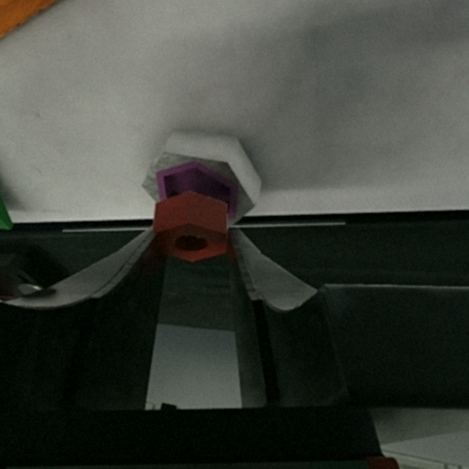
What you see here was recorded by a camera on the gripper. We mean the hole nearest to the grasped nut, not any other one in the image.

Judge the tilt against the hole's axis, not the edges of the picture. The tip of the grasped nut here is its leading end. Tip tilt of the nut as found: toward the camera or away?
As found, the tip is tilted 3.8° toward the camera.
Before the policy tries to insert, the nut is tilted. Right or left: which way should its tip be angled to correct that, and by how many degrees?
Right, 14.6 degrees
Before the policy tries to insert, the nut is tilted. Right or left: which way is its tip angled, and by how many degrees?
Left, 14.6 degrees
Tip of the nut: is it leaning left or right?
Left.
